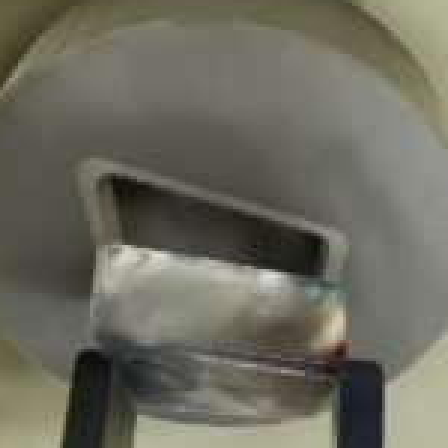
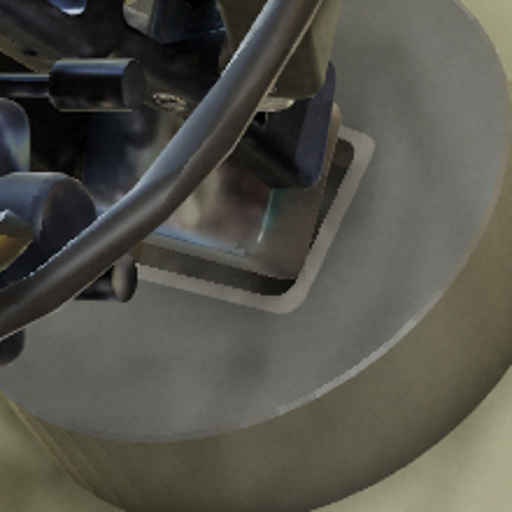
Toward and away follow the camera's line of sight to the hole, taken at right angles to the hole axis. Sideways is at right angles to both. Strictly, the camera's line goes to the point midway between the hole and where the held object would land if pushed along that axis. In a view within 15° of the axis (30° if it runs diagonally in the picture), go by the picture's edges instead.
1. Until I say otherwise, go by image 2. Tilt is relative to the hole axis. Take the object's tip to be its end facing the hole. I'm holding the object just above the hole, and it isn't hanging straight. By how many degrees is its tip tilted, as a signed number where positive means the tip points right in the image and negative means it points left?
12.1°

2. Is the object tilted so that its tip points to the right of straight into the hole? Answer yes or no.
yes

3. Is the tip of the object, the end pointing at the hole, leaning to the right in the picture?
Yes

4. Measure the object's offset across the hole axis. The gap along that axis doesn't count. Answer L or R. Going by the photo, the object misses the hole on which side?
R

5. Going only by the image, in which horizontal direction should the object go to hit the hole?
Leftward

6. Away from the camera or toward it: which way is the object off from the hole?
toward

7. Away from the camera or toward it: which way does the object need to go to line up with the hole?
away

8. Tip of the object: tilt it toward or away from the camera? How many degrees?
Toward, 15.1°

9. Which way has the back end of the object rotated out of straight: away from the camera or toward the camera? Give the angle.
Toward the camera, 15.1°

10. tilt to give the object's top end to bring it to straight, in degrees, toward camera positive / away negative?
-15.1°
